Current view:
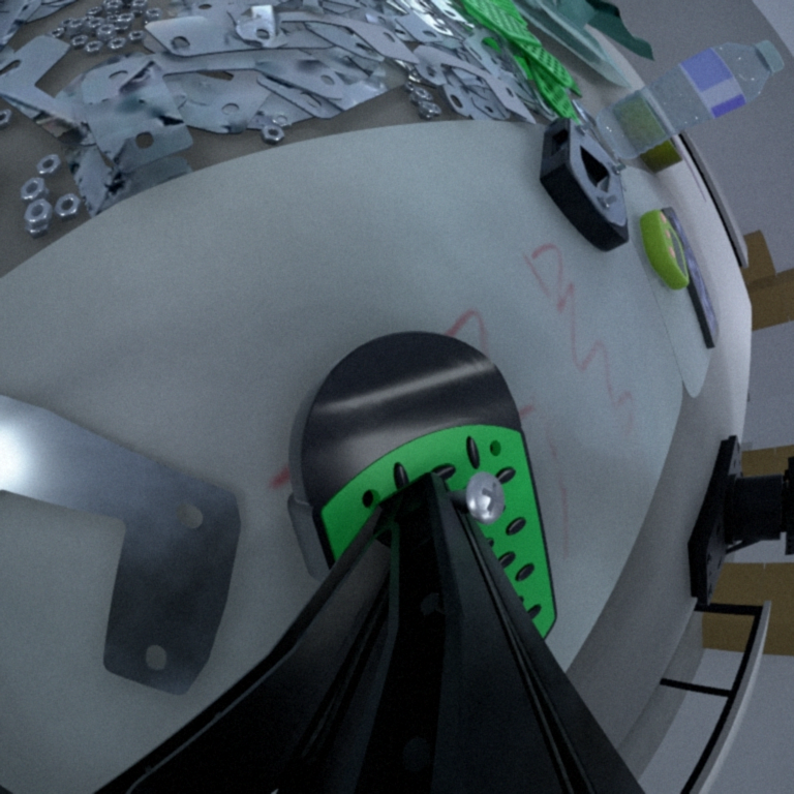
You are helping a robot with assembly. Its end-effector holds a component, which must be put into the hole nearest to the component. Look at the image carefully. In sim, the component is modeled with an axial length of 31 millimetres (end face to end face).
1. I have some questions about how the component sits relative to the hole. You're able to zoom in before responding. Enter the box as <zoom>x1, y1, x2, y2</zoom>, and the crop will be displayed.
<zoom>360, 460, 520, 620</zoom>
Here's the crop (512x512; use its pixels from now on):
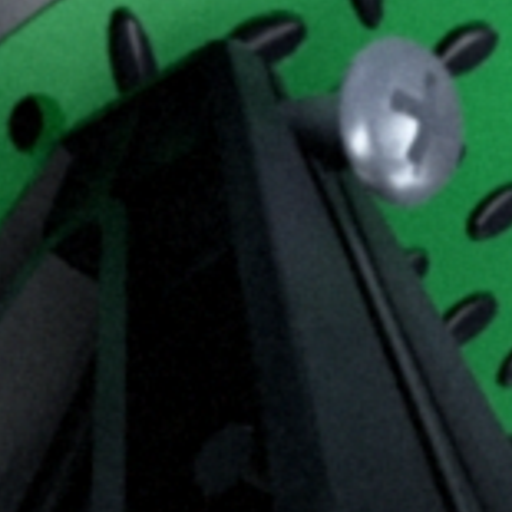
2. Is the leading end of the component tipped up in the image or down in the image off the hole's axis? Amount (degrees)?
Down, 9°
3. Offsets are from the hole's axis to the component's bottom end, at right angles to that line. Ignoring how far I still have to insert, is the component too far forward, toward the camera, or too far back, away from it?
It's too far back.
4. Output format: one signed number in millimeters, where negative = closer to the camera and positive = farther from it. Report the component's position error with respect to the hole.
0.9
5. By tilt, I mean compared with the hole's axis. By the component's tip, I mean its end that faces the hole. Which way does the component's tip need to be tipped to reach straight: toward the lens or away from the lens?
Away from the lens, by 2°.
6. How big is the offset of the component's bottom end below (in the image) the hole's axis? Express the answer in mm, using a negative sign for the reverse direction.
2.4
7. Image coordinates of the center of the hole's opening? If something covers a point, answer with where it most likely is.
[37, 125]
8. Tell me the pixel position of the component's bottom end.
[57, 166]
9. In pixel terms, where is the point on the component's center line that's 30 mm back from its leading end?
[409, 120]
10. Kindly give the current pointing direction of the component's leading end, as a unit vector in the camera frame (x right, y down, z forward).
[-0.57, 0.30, 0.76]
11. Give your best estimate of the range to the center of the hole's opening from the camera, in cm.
8.2 cm
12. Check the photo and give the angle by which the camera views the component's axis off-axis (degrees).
32°
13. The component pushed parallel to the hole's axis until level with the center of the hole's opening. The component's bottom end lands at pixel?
[42, 163]
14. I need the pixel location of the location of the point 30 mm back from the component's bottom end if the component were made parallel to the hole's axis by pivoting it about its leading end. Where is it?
[382, 225]
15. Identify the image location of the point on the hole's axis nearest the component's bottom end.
[52, 128]
